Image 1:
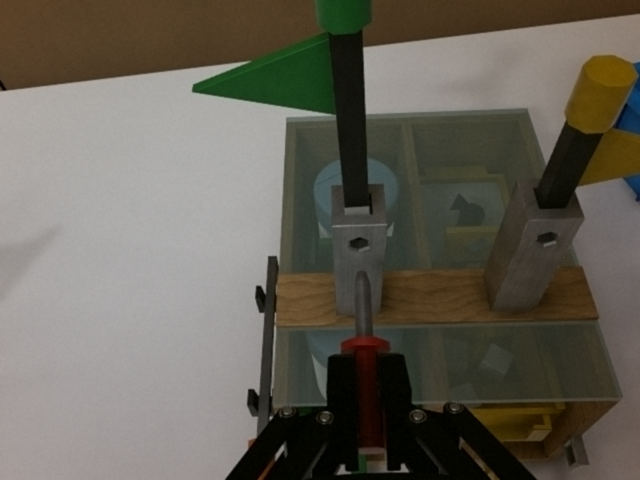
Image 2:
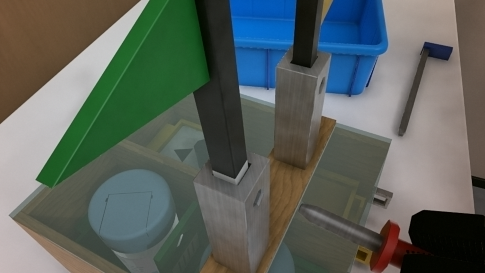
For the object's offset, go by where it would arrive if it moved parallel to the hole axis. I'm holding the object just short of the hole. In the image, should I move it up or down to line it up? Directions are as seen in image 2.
down
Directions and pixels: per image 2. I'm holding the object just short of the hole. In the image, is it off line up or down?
up
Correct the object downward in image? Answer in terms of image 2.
Yes
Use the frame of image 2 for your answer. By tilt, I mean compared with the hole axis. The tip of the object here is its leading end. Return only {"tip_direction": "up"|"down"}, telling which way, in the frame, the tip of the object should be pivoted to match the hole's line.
{"tip_direction": "down"}
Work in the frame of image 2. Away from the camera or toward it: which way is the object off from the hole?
toward
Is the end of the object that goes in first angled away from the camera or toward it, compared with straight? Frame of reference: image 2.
toward
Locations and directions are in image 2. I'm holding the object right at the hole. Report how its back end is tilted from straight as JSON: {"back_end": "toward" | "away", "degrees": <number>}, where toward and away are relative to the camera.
{"back_end": "away", "degrees": 4.3}
